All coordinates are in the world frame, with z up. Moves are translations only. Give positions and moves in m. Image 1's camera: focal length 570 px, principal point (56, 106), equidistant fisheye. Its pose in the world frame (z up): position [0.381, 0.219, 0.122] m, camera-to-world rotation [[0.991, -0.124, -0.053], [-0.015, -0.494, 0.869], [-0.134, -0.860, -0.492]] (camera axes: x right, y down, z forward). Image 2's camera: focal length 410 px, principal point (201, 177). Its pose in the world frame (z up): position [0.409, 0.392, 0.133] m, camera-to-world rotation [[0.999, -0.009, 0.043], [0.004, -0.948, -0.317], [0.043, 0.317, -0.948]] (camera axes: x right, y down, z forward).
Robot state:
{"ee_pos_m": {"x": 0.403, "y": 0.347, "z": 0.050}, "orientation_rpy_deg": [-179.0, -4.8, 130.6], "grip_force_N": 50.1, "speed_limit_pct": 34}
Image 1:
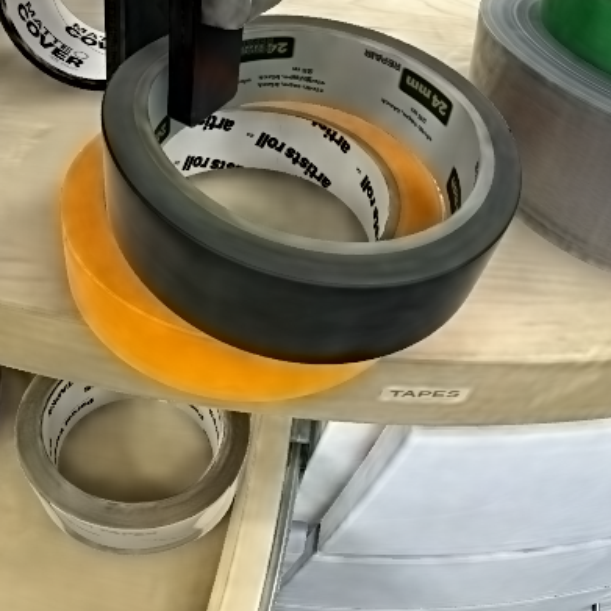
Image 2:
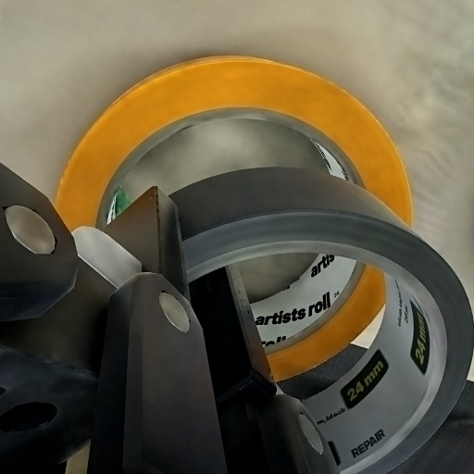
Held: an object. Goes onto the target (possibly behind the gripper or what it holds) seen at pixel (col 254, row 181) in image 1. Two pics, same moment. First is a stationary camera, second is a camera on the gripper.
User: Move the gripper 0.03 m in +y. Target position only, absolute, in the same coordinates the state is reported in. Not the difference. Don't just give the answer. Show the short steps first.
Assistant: Now at {"x": 0.403, "y": 0.347, "z": 0.050}
Move by {"x": 0.000, "y": 0.030, "z": 0.000}
x: 0.403 + 0.000 = 0.403
y: 0.347 + 0.030 = 0.377
z: 0.050 + 0.000 = 0.050
Answer: {"x": 0.403, "y": 0.377, "z": 0.050}
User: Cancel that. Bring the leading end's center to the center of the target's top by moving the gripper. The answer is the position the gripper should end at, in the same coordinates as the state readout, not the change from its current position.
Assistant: {"x": 0.397, "y": 0.365, "z": 0.041}
